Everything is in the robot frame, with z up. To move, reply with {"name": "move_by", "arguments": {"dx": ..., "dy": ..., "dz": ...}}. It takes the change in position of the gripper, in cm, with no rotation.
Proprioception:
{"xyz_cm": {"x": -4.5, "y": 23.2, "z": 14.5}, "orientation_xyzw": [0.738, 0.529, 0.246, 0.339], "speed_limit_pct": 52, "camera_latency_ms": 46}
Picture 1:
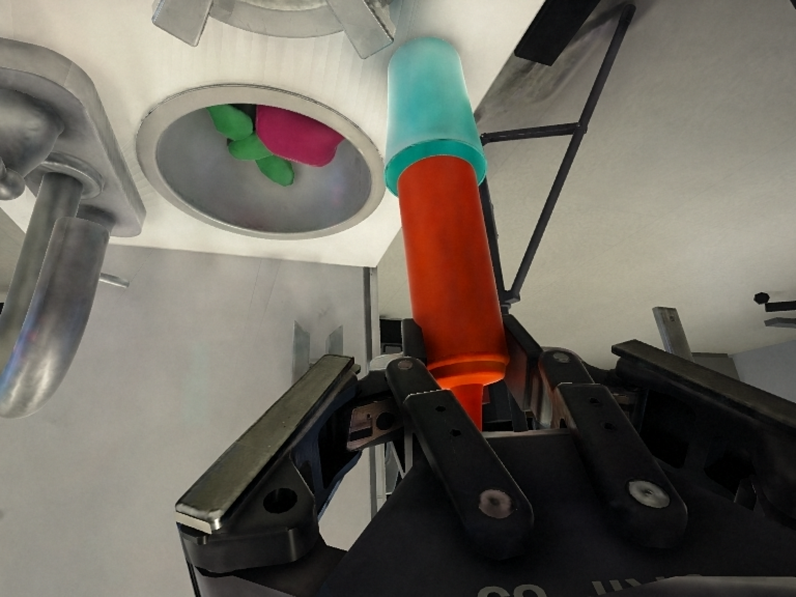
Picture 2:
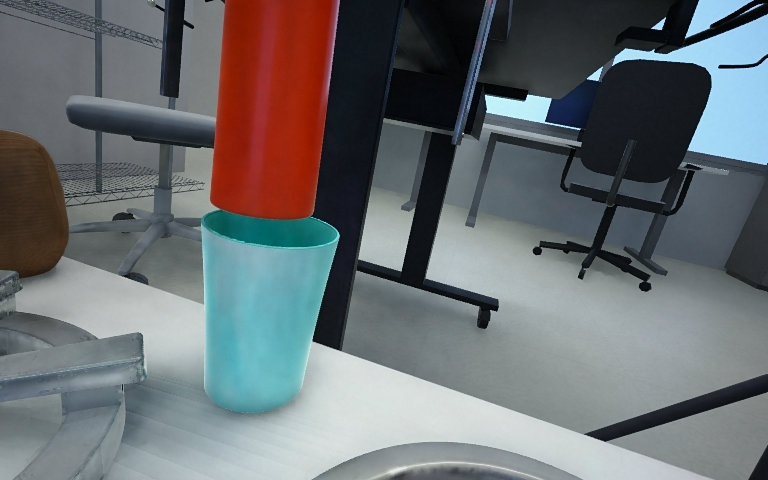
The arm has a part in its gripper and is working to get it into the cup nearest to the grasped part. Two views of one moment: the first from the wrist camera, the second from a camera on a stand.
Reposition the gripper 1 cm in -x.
{"name": "move_by", "arguments": {"dx": -1.0, "dy": 0.0, "dz": 0.0}}
